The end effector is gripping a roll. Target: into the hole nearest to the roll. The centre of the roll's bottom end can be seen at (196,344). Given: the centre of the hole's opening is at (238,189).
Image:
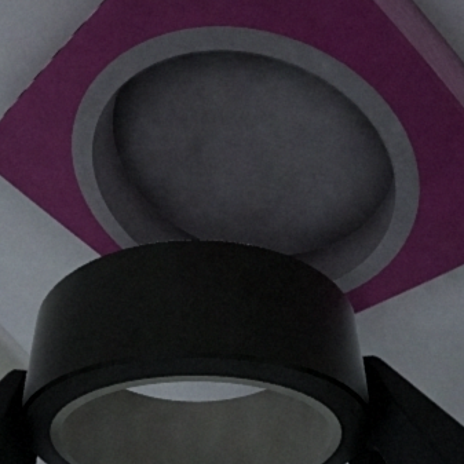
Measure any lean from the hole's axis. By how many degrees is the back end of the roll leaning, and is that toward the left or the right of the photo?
15°, toward the right.
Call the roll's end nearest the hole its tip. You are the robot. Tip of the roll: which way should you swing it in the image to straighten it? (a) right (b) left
a
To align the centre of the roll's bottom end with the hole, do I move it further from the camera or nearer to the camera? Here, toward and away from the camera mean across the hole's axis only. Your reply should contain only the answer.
Nearer
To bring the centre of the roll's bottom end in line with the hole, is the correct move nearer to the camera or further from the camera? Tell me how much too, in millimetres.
Nearer, 12 mm
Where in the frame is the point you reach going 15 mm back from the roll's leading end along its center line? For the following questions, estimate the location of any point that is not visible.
(195,429)
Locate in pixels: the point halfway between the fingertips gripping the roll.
(193,394)
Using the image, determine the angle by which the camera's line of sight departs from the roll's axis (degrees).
57°
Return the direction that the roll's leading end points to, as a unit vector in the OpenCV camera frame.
[0.02, -0.73, 0.69]
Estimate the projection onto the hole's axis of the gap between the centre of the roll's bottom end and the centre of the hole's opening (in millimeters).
25 mm
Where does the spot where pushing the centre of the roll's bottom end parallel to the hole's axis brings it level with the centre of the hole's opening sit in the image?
(229,238)
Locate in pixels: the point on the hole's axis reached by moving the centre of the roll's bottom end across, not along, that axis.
(204,296)
